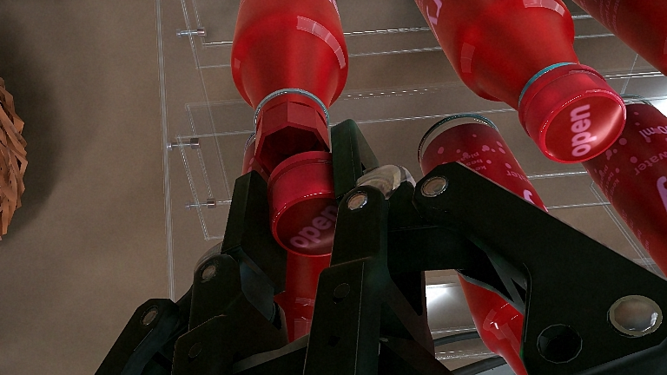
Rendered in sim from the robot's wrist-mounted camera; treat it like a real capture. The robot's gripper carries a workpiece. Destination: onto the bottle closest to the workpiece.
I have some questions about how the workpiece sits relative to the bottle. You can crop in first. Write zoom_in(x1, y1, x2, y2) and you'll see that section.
zoom_in(200, 70, 420, 290)
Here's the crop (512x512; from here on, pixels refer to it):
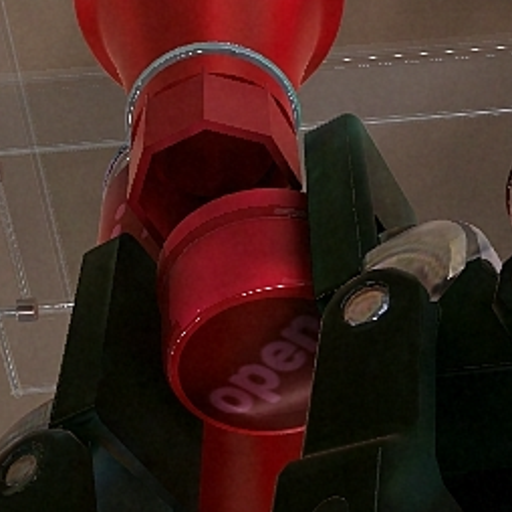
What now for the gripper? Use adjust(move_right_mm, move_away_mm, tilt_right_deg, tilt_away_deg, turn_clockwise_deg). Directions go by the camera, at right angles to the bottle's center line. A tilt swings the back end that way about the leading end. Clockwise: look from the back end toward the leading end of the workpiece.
adjust(-6.4, -6.9, -2, -4, 0)
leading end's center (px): [264, 273]
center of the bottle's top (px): [214, 195]
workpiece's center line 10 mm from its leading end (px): [270, 325]
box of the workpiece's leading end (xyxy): [156, 187, 371, 348]
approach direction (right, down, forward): [-0.07, -0.62, 0.78]
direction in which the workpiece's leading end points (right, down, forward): [-0.10, -0.68, 0.73]
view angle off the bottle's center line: 35°
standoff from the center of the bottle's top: 9 mm
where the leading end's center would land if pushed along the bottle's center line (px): [262, 233]
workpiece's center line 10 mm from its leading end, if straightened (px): [268, 321]
